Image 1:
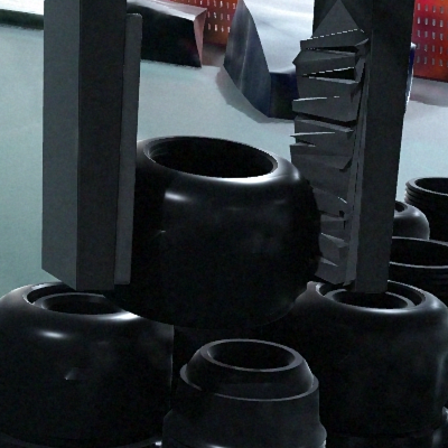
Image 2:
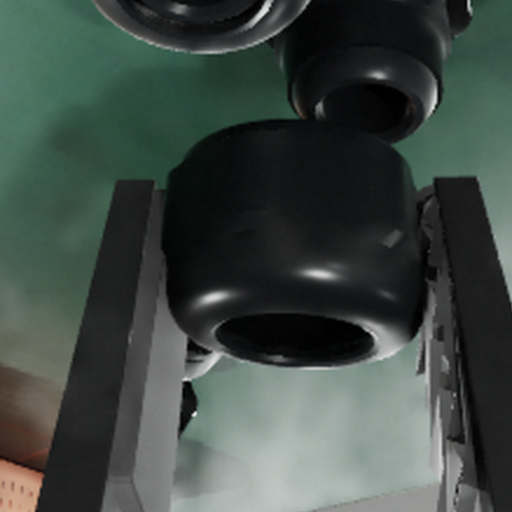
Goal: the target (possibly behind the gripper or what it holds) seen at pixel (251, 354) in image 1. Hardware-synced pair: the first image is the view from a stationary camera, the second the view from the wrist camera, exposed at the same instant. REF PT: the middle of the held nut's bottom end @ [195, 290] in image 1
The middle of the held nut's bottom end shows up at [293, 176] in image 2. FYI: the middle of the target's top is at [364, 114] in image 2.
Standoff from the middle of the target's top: 13.1 mm
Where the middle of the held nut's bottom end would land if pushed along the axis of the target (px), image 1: [190, 355]

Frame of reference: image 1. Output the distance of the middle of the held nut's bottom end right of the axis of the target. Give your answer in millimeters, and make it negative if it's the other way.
-11.7

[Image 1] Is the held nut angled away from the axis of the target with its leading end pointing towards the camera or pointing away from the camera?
Away
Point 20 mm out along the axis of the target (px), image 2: [371, 216]
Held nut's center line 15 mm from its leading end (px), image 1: [204, 215]

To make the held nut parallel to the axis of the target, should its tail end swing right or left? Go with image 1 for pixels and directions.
Left

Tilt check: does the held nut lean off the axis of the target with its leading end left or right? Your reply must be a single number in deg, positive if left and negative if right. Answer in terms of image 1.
+2
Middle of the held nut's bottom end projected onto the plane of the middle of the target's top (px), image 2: [294, 113]
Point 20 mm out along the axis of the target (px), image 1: [259, 255]

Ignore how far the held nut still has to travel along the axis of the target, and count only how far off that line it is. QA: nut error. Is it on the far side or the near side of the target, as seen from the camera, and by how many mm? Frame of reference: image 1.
Near side, 3.6 mm
